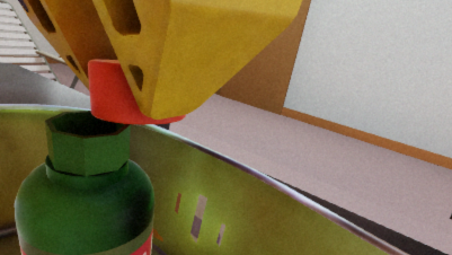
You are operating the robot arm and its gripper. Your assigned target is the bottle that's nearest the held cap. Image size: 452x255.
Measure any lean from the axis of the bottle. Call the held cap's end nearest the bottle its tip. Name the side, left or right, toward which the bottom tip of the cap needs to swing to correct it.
left

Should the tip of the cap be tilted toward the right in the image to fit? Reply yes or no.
no

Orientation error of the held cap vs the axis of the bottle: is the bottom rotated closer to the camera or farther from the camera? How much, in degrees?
7° closer

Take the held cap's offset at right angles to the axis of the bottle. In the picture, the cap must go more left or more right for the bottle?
More left

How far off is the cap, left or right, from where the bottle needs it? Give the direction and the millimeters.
14.0 mm right

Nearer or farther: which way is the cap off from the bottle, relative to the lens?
Farther

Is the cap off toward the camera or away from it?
away

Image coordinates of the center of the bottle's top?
(89, 122)

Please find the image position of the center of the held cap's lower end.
(140, 114)

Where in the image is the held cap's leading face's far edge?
(137, 106)

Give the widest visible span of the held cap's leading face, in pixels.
95

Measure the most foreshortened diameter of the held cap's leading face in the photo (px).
19

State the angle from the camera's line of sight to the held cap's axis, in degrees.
78

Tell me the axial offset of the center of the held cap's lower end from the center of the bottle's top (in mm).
2.6

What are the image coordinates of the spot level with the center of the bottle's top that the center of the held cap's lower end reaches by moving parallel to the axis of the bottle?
(140, 122)

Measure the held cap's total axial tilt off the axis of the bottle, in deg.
7
